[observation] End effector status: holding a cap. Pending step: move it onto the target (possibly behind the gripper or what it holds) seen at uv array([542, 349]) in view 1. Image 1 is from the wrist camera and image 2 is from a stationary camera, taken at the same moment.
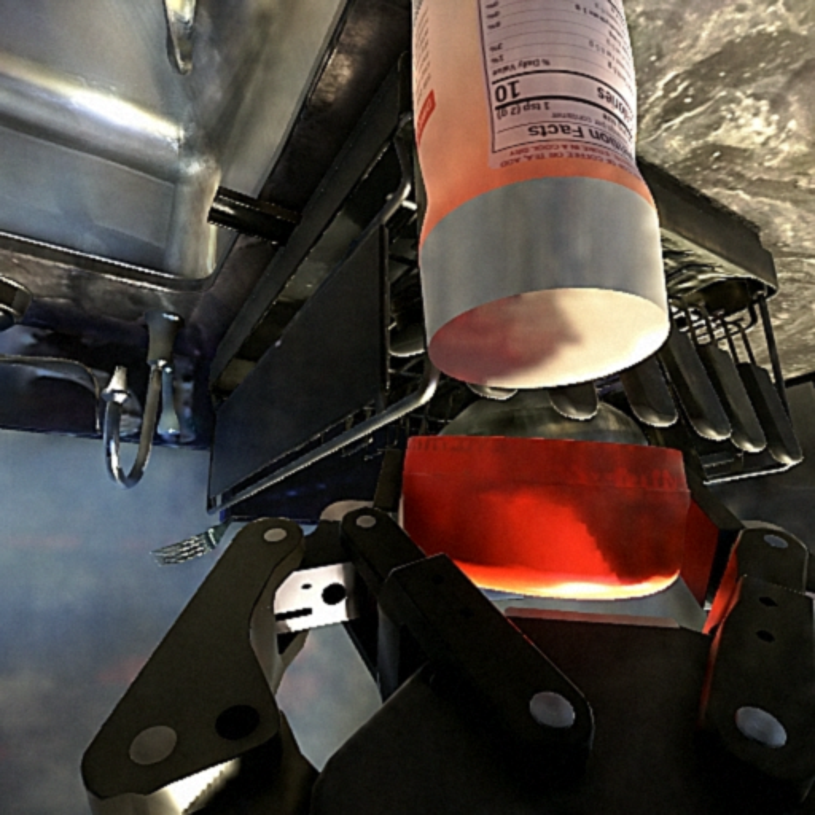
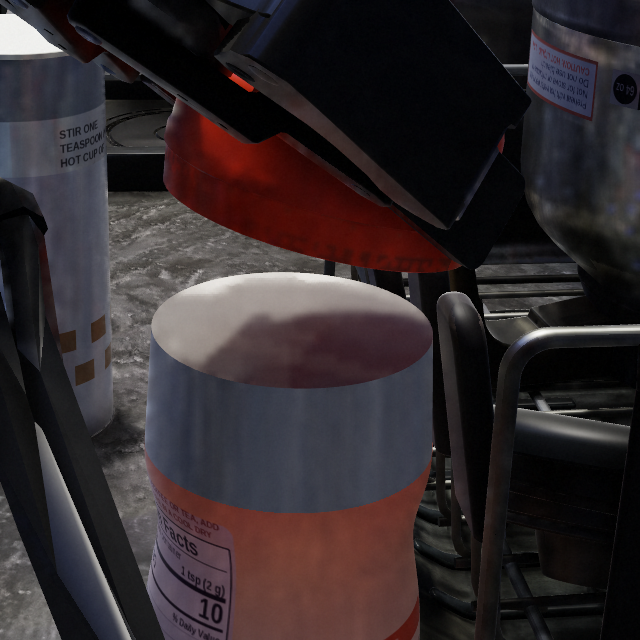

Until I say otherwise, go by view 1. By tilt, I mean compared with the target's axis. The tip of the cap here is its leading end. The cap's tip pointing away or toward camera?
toward
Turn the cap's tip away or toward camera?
away
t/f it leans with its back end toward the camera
false
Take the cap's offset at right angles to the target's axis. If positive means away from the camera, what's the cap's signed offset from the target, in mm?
+2.7 mm
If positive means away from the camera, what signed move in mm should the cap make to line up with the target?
-2.7 mm
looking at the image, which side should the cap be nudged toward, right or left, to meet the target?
right
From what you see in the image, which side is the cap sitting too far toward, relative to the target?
The left
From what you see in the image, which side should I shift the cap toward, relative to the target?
The right
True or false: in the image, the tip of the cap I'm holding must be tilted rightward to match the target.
False
